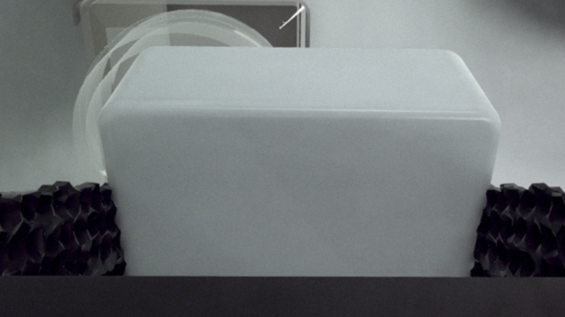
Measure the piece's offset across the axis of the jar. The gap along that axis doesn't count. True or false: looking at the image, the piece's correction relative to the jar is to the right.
False
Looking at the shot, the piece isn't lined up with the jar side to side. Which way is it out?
Right
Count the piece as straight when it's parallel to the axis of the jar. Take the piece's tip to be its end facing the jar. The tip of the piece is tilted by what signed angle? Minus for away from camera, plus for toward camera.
+4°
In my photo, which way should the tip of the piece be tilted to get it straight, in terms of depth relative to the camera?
Away from the camera
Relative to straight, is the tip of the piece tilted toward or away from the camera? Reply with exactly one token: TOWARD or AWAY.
TOWARD
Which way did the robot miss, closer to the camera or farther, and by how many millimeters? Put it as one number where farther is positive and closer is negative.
-6 mm
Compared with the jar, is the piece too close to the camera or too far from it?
Too close
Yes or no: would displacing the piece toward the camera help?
No
